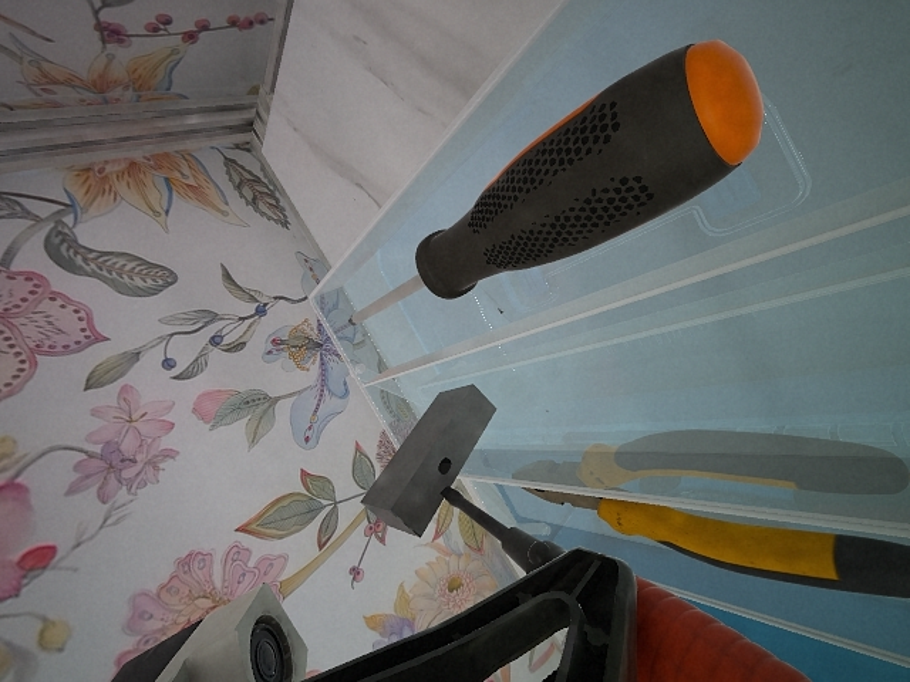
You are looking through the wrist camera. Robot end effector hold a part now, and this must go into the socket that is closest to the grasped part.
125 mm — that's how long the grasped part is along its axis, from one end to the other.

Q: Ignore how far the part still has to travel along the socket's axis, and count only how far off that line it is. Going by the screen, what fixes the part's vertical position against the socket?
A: Bring it higher
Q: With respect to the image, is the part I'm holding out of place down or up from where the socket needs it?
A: down
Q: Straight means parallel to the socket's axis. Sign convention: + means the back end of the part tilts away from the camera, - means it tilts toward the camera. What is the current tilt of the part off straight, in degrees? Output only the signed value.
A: -6
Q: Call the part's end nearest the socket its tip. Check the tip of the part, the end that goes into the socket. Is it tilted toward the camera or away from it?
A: Away from it
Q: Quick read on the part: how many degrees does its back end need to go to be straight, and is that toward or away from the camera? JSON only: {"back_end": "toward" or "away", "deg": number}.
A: {"back_end": "away", "deg": 6}
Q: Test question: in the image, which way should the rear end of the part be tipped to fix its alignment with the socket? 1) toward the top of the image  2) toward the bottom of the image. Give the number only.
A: 1
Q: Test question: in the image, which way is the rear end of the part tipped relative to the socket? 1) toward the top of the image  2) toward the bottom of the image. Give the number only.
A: 2
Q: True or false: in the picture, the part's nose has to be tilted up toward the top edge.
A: False
